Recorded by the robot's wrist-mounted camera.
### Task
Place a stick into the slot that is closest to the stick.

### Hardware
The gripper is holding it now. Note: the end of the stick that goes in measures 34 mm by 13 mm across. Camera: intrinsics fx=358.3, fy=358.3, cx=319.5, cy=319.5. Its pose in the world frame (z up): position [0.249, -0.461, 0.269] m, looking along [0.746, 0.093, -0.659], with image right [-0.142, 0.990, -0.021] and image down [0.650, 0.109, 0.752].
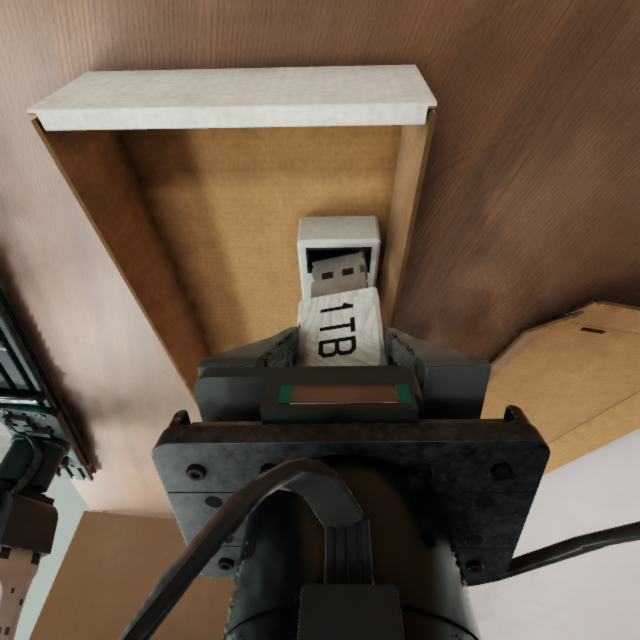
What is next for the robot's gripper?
Twist the stick 14° clockwise, as seen from its back end. Then slide it straight in.

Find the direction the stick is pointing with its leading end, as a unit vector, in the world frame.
[0.00, 0.00, -1.00]

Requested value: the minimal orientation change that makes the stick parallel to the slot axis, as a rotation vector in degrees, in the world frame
[0, 0, 0]

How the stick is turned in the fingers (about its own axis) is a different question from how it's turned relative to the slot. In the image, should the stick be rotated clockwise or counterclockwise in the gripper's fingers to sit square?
clockwise

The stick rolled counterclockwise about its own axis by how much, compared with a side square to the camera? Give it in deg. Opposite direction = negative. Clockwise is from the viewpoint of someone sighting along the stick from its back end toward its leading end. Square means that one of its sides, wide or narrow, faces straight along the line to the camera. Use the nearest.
12

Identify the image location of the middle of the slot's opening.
[338, 260]

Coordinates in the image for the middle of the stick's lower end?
[339, 262]

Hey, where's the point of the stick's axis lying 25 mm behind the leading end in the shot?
[340, 288]

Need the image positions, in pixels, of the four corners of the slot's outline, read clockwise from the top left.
[308, 250], [368, 249], [366, 270], [310, 271]

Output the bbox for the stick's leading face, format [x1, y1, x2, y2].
[312, 250, 366, 274]

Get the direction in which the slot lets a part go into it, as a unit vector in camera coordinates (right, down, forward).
[0.02, -0.75, 0.66]

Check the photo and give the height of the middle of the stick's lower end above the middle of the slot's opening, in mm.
2.2

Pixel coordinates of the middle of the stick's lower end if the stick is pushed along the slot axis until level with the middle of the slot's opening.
[339, 260]

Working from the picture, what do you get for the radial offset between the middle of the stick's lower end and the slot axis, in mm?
0.6
